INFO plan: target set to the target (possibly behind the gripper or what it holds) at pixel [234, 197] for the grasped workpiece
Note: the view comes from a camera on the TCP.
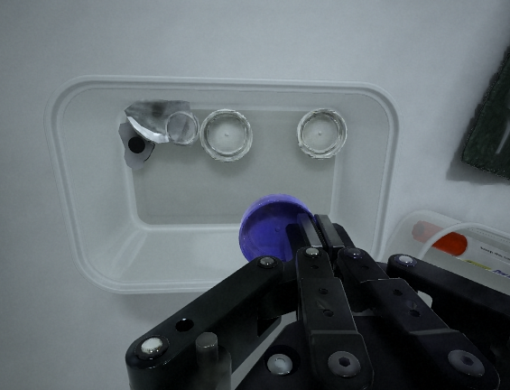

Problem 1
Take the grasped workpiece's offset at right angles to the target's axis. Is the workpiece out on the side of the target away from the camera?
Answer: Yes

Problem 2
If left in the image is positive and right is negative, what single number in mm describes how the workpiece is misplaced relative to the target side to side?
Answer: -20.5 mm

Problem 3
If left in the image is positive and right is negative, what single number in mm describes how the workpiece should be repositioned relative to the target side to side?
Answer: +20.5 mm

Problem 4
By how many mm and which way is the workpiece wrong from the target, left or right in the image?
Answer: 20.5 mm right
